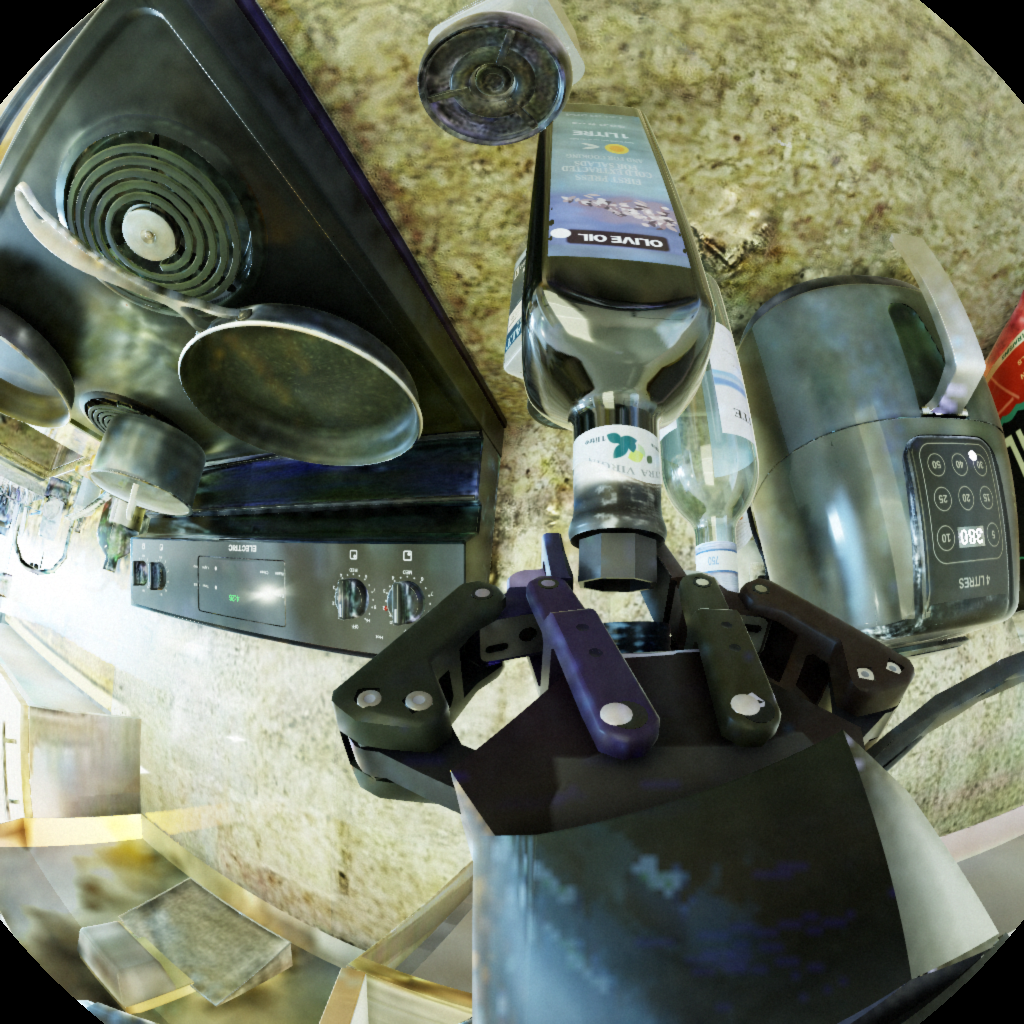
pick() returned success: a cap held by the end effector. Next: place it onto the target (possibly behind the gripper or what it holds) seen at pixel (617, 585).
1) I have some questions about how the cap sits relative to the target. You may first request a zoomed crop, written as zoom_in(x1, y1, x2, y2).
zoom_in(530, 550, 680, 700)
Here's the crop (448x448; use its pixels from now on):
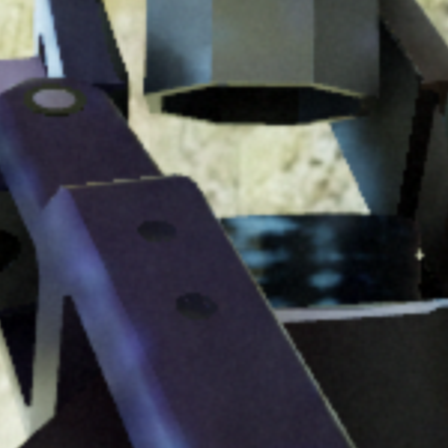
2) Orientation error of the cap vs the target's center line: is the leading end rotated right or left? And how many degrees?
Left, 3°
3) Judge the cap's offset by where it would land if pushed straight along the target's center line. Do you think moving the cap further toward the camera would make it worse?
Yes
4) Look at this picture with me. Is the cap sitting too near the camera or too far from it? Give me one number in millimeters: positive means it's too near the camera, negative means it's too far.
+5.3 mm
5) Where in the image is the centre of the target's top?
[260, 106]
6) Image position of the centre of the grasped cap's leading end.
[263, 233]
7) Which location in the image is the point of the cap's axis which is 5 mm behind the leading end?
[264, 280]
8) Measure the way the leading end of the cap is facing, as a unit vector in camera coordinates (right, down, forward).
[0.02, -0.93, 0.36]
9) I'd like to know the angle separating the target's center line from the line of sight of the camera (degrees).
79°
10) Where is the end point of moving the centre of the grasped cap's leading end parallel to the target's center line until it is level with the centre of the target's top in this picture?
[266, 96]
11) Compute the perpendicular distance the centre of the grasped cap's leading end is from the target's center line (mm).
5.4 mm
